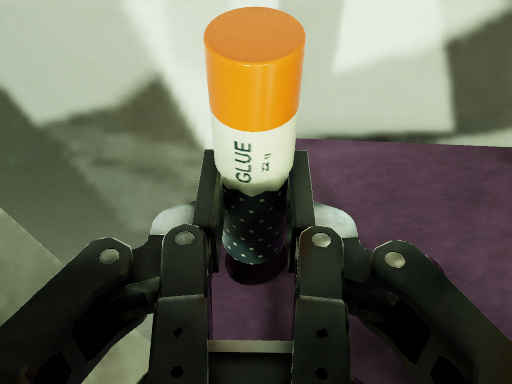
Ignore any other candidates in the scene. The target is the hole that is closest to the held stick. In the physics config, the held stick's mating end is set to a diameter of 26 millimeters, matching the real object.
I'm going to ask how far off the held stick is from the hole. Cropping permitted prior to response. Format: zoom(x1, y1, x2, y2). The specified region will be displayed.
zoom(80, 20, 370, 310)
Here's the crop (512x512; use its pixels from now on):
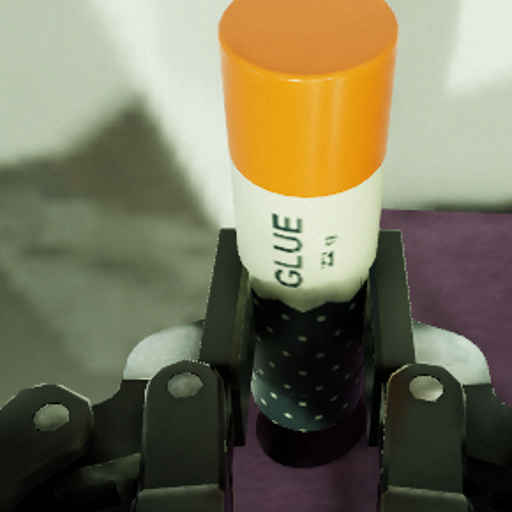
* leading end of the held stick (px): (307, 383)
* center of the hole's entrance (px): (312, 417)
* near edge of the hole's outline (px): (330, 462)
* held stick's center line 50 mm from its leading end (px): (304, 236)
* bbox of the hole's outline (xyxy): [255, 372, 369, 468]
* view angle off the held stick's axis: 32.8°
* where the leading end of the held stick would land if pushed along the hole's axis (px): (312, 396)
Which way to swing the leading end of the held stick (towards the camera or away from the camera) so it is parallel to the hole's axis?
towards
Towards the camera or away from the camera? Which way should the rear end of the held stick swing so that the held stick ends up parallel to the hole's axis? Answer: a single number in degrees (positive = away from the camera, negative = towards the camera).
10.9
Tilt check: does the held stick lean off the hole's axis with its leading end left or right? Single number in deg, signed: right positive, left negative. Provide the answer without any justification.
-11.2
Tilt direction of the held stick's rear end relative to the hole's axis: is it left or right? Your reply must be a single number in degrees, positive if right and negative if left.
11.2
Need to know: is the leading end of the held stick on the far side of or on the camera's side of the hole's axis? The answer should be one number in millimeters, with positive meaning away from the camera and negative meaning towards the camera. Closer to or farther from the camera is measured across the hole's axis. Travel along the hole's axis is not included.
6.0
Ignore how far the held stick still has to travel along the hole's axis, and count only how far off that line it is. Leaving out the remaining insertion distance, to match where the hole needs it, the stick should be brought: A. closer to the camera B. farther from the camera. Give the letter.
A
